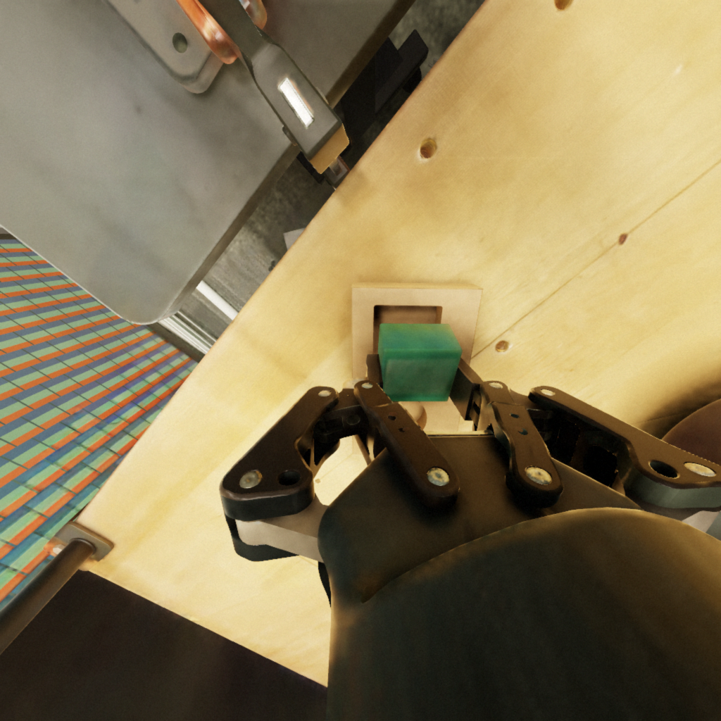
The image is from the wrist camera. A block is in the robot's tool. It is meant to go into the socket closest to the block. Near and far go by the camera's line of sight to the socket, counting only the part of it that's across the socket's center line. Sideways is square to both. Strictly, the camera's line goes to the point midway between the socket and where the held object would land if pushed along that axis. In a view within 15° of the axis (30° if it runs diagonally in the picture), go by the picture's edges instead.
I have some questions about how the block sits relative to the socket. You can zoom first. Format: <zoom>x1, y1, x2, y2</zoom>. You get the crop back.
<zoom>330, 290, 460, 420</zoom>
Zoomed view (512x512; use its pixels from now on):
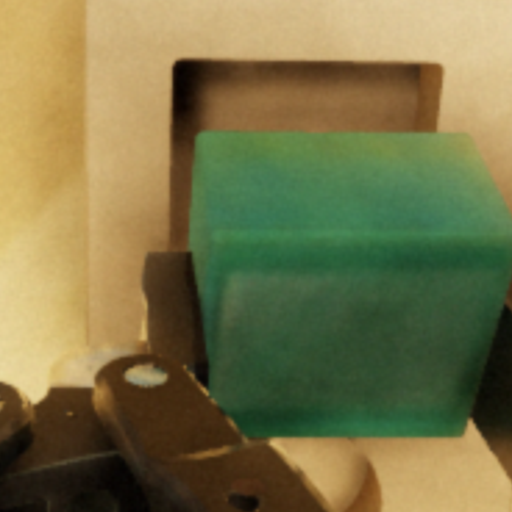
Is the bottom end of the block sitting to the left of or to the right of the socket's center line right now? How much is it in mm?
right, 0.2 mm
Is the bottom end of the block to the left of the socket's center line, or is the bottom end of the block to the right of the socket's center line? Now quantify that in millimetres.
right, 0.2 mm
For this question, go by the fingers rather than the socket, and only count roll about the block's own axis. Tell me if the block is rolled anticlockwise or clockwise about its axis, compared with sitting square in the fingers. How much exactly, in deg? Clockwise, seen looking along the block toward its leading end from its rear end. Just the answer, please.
clockwise, 0.6°
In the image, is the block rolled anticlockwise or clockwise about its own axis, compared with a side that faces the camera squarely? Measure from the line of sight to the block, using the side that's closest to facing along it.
clockwise
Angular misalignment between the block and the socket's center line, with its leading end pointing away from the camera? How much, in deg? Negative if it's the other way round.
-14.7
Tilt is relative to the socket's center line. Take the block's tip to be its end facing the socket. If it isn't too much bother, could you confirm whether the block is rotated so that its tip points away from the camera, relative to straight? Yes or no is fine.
No
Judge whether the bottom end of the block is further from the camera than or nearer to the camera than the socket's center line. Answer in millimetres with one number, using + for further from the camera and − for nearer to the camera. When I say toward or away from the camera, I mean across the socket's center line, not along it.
4.8
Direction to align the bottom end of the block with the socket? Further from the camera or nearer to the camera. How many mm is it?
nearer, 4.8 mm
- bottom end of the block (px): (316, 232)
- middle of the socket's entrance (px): (299, 181)
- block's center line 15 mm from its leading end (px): (334, 294)
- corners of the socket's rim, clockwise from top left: (172, 58), (445, 62), (416, 294), (166, 288)
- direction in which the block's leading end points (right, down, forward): [-0.02, -0.62, 0.79]
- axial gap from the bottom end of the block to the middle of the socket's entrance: 11.1 mm
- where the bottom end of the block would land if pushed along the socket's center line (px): (308, 207)
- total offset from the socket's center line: 4.9 mm
